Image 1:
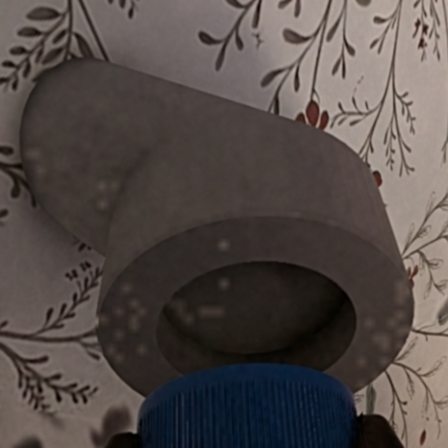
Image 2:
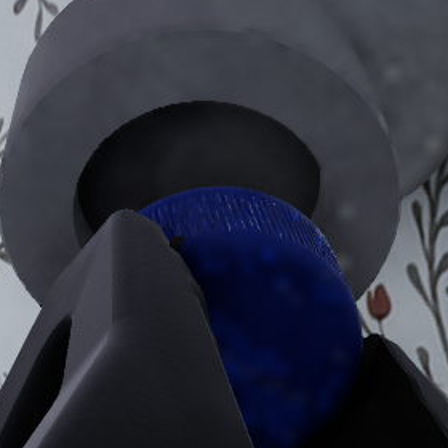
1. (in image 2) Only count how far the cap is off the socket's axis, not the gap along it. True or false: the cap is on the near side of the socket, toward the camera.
False
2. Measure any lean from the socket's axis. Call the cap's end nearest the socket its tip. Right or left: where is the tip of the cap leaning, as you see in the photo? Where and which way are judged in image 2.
left
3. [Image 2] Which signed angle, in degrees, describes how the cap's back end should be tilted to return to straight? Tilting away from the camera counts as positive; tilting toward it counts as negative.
+8°
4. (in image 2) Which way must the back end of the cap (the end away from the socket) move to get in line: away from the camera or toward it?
Away from the camera
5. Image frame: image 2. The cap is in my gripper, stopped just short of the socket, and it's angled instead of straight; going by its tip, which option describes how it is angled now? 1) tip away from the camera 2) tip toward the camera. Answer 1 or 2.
1
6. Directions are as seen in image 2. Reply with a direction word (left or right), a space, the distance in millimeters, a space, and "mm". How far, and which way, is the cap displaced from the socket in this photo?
right 0.6 mm
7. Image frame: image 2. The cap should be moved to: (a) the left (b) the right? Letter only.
a
